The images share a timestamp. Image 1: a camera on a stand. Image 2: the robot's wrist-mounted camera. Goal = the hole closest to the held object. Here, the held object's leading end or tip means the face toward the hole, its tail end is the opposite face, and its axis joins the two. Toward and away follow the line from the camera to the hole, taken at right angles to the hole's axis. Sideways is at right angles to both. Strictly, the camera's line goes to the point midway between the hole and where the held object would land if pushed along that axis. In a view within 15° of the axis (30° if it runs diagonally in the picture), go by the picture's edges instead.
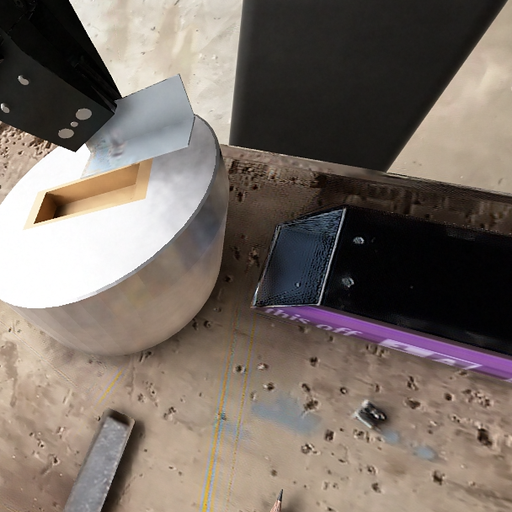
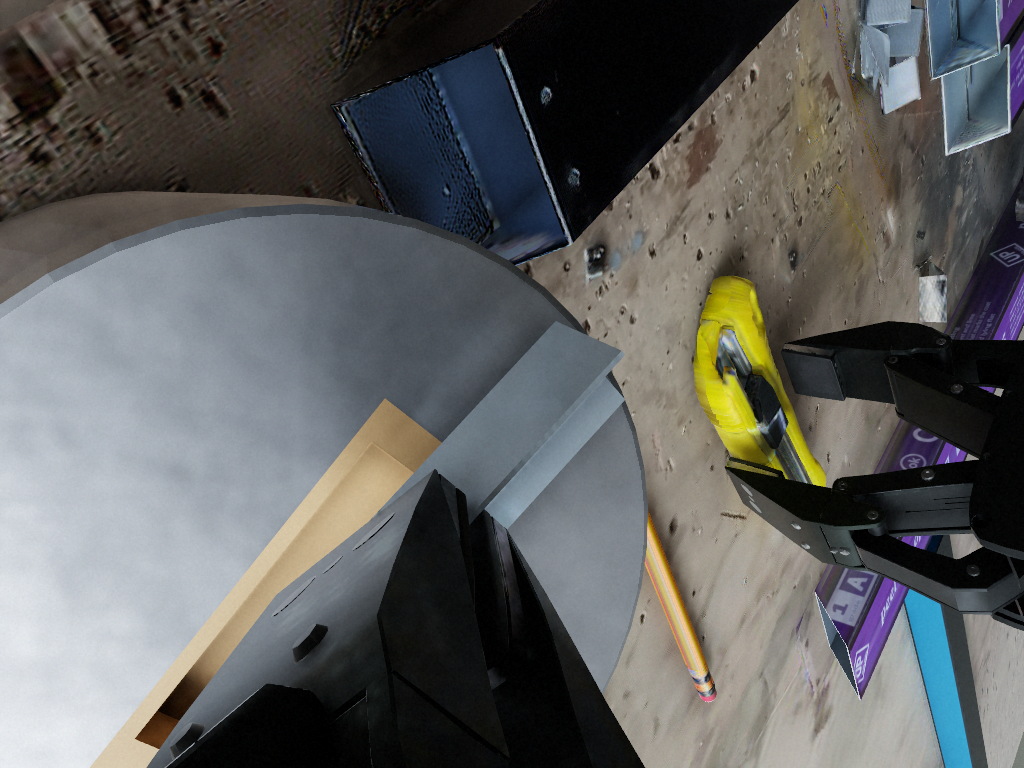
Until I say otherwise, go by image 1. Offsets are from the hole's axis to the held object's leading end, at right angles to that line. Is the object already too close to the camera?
Yes
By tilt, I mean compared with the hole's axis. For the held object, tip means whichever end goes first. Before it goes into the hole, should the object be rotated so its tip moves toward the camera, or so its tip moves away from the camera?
It should be rotated so its tip moves away from the camera.
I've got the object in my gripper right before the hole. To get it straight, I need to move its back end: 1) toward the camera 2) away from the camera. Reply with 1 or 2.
1
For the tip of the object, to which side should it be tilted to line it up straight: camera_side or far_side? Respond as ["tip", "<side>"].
["tip", "far_side"]
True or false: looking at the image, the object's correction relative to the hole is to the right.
False
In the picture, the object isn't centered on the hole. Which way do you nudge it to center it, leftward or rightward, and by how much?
Leftward, 28 mm
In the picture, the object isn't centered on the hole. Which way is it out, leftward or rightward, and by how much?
Rightward, 28 mm
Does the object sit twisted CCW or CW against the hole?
It sits twisted 4° CW.
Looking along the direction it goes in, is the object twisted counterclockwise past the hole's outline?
No.
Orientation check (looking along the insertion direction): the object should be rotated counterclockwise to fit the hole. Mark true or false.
True
